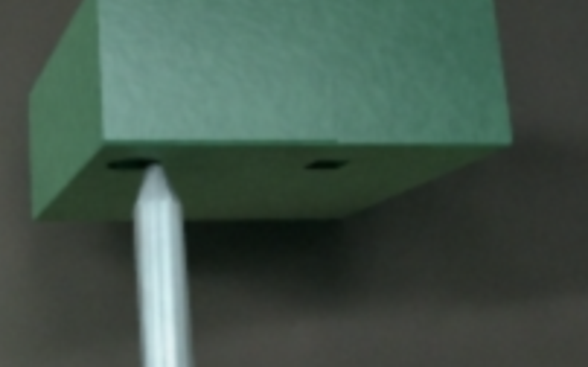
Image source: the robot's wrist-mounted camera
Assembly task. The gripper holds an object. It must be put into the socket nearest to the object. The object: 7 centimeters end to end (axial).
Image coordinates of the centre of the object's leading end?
(154, 166)
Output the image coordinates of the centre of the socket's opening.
(133, 164)
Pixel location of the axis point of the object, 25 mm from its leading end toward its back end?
(165, 324)
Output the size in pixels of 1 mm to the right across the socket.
6.2
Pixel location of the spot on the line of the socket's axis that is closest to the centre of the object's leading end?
(134, 174)
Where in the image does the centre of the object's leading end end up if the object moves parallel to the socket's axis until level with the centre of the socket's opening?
(153, 156)
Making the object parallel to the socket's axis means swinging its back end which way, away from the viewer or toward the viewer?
away
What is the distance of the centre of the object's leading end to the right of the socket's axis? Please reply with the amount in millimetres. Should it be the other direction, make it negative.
3.2
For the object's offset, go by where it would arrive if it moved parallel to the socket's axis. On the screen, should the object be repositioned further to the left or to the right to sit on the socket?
It should be repositioned further to the left.
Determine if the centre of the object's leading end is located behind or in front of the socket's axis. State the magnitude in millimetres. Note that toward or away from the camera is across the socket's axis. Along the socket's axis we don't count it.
Unclear from this view: probably between 13.0 mm in front and 2.0 mm in front. A closer look or another angle would help.
